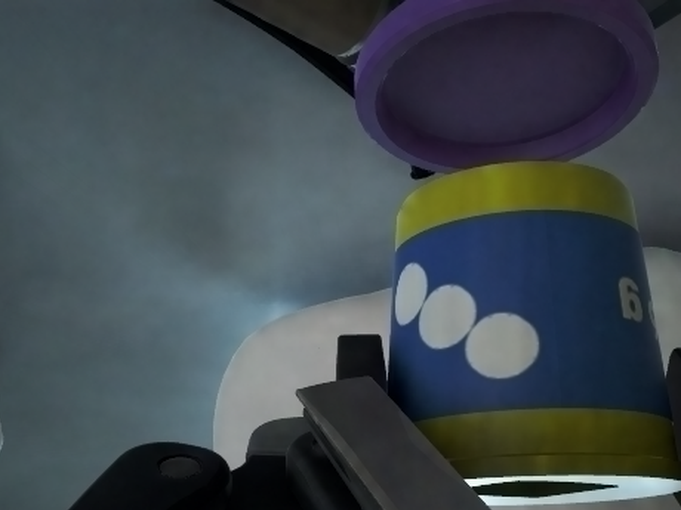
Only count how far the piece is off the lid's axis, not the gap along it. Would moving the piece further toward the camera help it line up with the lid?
Yes

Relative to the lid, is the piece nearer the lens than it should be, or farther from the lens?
Farther

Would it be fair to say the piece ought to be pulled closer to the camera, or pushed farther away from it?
pulled

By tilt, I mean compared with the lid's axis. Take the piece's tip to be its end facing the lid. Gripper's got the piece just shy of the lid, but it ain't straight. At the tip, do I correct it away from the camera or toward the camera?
Away

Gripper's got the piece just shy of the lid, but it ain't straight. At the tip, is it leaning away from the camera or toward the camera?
Toward
